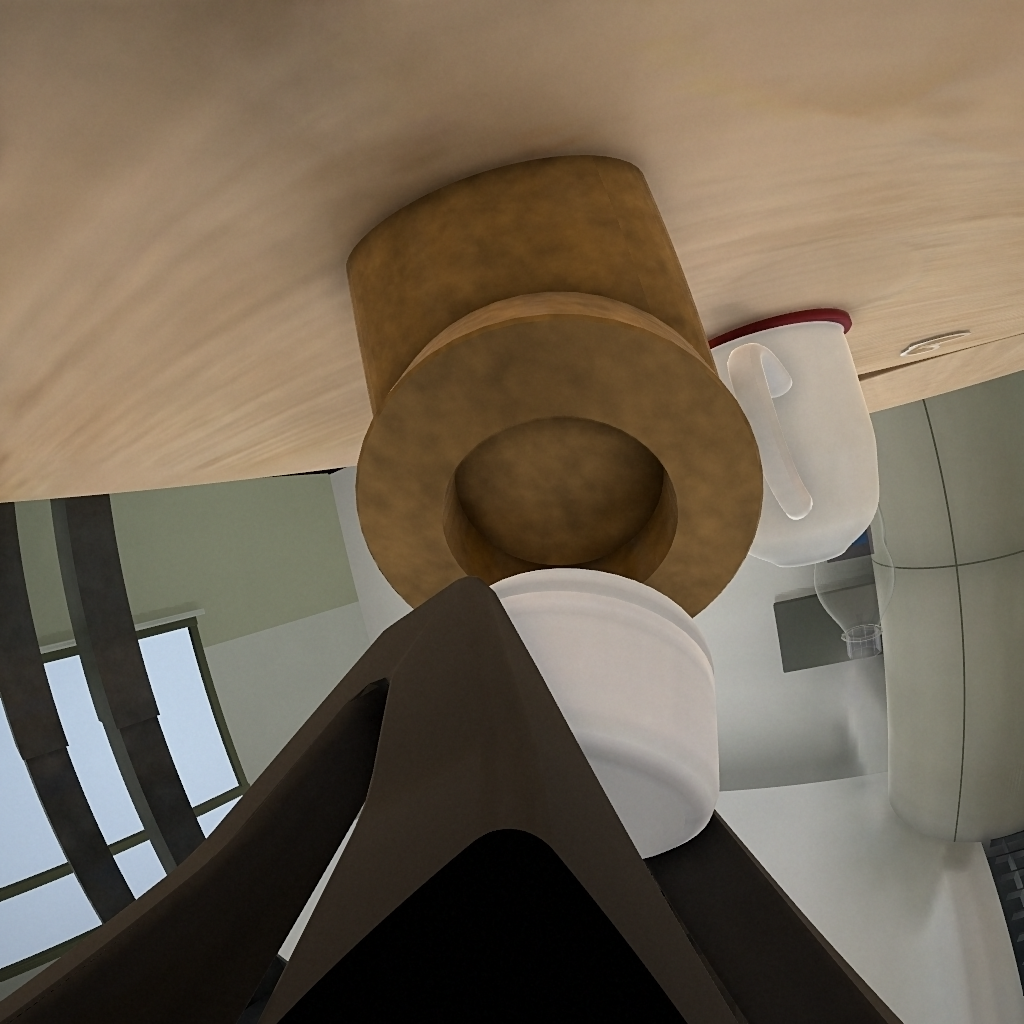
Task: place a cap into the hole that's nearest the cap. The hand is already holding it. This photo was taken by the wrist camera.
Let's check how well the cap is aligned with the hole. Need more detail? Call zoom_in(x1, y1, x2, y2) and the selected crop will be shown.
zoom_in(290, 330, 810, 850)
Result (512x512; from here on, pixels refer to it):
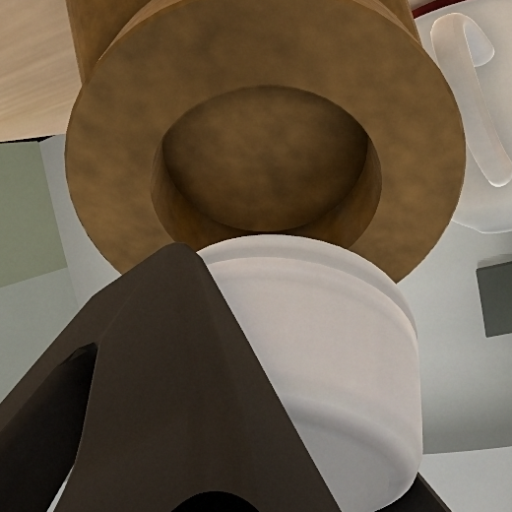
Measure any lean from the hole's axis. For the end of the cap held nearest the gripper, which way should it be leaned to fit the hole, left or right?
right
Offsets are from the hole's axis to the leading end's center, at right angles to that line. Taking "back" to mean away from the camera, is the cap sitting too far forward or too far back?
too far back
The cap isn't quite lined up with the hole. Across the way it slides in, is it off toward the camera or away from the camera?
away
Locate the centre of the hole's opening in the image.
(266, 193)
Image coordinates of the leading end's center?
(285, 322)
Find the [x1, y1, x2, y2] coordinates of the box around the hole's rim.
[149, 85, 381, 277]
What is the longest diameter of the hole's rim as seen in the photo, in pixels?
233
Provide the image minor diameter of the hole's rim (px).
191
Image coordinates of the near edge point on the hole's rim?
(260, 84)
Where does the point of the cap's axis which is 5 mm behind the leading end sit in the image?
(280, 353)
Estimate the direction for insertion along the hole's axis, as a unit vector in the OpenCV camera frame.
[0.06, -0.56, 0.83]
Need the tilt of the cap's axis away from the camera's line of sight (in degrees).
50
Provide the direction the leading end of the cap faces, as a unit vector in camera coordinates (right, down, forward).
[0.21, -0.55, 0.81]
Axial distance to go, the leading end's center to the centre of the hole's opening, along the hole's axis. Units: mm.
20 mm
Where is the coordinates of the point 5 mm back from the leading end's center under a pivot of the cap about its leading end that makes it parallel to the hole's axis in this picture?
(286, 353)
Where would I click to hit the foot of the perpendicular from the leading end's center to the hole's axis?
(267, 290)
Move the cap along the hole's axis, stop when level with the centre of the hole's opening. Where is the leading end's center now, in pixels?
(281, 224)
